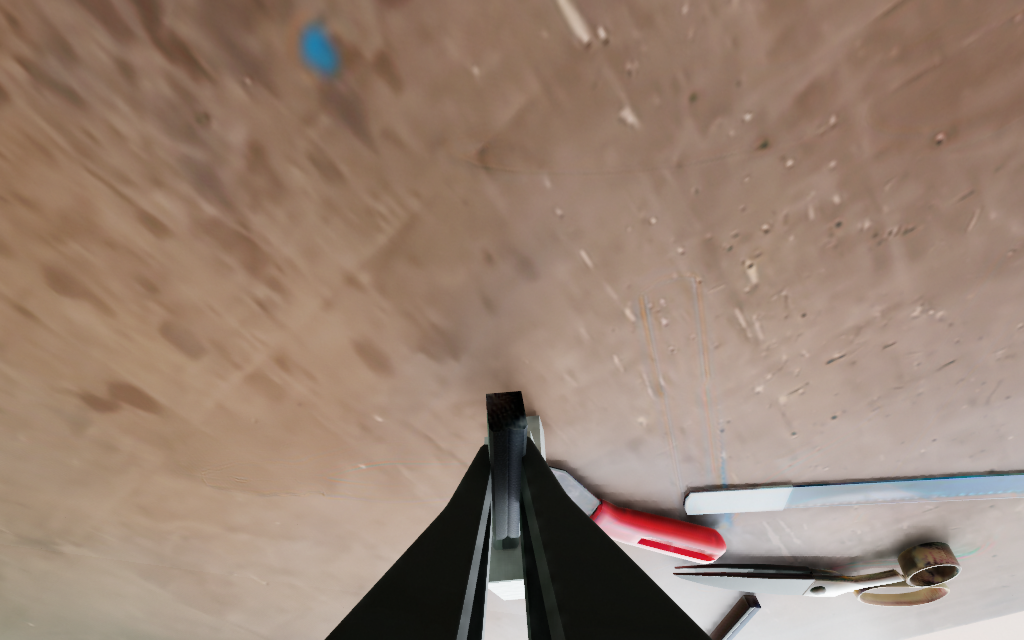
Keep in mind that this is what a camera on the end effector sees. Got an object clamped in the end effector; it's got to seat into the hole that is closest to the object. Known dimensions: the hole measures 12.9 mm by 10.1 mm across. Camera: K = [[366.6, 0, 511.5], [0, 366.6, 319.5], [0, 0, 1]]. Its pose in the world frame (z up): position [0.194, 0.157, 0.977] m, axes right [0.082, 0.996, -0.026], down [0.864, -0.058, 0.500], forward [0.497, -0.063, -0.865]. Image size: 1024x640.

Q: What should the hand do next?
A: Swing the object's tail end 12 deg to the left and 7 deg toward the bottom of the picture, pivoting on its leading end. Roll it 5 deg clockwise, as seen from its tail end. Shift the object 4.3 mm to the left and 2.5 mm toward the top of the picture. Then guide it straight in.
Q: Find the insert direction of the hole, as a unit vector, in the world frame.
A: [0.96, 0.11, -0.27]
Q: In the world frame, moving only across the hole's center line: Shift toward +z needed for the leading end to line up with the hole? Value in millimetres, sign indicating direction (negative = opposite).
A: -2.5
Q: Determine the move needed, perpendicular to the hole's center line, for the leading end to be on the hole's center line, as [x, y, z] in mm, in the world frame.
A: [-0.2, -4.3, -2.5]
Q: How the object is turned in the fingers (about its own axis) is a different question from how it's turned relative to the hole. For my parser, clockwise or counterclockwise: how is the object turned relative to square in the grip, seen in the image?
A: counterclockwise
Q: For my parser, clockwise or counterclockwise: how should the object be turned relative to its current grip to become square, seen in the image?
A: clockwise
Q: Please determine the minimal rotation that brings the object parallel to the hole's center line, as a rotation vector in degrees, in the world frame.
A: [2, 8, 12]
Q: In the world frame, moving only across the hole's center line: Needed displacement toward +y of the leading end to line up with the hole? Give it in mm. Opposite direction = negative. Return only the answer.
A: -4.3
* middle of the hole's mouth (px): (505, 530)
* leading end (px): (505, 520)
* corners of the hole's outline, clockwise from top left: (492, 513), (517, 510), (519, 548), (492, 550)
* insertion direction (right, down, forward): [0.19, 0.69, 0.70]
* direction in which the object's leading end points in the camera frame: [-0.02, 0.79, 0.62]
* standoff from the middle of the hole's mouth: 20.5 mm
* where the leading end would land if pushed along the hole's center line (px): (516, 536)
